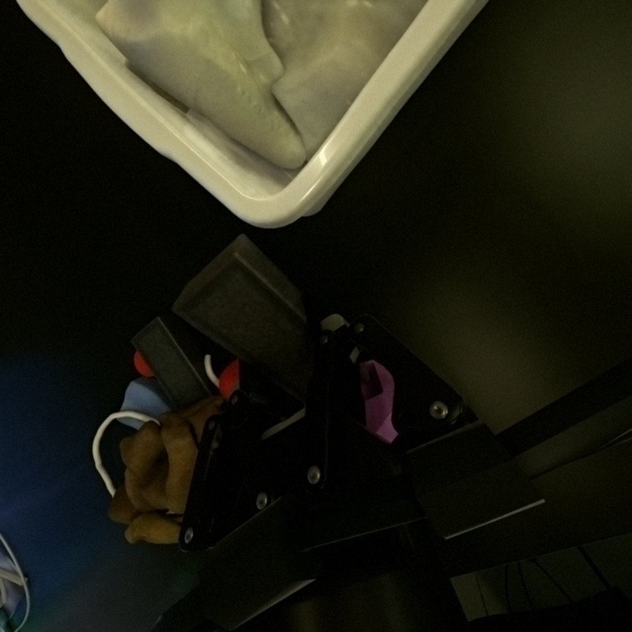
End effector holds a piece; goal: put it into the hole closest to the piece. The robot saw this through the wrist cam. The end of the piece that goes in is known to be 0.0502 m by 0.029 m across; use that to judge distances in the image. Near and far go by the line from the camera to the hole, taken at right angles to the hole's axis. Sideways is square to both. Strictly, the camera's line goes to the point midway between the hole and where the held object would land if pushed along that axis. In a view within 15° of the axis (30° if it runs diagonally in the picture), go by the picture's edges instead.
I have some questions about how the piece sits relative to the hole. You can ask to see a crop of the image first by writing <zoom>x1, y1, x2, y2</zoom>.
<zoom>150, 200, 450, 500</zoom>
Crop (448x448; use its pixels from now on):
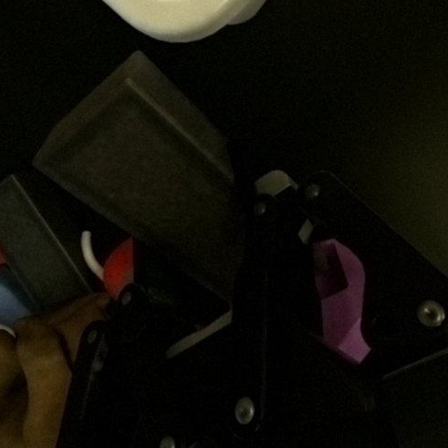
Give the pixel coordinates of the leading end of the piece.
[283, 272]
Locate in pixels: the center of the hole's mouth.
[295, 285]
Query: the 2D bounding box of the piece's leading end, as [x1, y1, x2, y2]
[243, 228, 331, 318]
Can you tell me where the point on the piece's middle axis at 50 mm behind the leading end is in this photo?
[220, 218]
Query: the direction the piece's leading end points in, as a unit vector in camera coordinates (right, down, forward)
[0.62, 0.61, 0.49]
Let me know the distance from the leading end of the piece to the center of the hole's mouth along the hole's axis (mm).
9.4 mm
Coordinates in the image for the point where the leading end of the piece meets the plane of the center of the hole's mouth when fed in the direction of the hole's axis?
[292, 282]
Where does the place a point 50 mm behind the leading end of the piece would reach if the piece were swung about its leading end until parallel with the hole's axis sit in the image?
[226, 210]
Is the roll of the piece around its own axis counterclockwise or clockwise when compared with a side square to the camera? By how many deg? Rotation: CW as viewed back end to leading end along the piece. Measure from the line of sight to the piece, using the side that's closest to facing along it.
Clockwise, 27.6 degrees
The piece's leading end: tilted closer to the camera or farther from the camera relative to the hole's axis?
Farther
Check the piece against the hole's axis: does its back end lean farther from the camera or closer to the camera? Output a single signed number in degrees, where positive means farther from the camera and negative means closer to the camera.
-2.1
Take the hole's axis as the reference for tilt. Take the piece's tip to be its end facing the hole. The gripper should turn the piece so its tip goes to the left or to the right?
So the tip goes to the left.
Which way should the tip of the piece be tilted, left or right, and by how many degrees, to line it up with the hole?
Left, 5.3 degrees
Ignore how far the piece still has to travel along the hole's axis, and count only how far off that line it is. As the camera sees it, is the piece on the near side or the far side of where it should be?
the far side
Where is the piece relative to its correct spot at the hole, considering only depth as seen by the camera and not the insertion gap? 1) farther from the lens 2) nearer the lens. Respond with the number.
1
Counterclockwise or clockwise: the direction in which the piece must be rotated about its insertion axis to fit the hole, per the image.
clockwise
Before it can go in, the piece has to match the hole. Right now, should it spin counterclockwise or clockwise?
clockwise
